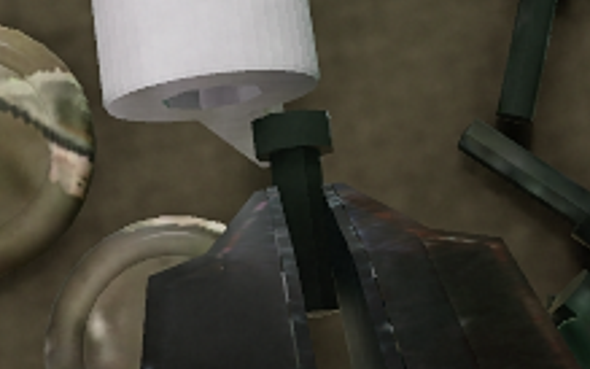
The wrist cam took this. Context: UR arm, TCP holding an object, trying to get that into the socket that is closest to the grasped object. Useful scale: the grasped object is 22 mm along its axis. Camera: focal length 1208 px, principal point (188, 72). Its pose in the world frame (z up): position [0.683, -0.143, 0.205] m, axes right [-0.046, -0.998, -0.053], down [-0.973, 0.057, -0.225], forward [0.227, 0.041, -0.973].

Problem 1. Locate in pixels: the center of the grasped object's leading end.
(290, 119)
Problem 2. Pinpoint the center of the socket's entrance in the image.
(212, 97)
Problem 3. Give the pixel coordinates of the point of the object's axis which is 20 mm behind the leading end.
(312, 299)
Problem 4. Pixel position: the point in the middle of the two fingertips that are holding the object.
(298, 204)
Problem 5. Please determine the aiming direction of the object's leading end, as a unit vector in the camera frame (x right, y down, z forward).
[-0.10, -0.96, 0.26]
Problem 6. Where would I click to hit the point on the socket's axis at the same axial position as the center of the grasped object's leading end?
(217, 132)
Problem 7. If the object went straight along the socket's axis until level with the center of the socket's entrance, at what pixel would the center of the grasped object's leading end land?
(285, 83)
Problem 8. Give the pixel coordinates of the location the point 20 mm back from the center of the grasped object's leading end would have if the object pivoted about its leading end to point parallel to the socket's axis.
(317, 298)
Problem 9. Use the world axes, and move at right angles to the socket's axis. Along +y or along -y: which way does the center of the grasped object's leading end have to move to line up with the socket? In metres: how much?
+y, 0.008 m
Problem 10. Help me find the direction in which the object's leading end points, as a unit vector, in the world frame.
[1.00, 0.05, -0.03]
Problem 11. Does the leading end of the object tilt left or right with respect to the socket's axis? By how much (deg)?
right, 2°
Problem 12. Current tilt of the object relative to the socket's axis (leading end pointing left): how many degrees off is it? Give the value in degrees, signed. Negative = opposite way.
-2
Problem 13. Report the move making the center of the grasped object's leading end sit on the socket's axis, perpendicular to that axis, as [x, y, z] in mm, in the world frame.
[-0.7, 8.4, -2.5]
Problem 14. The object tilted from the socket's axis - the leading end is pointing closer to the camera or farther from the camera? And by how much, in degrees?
farther, 2°
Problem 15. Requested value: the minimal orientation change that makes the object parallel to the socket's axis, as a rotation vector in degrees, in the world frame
[0, -2, 2]
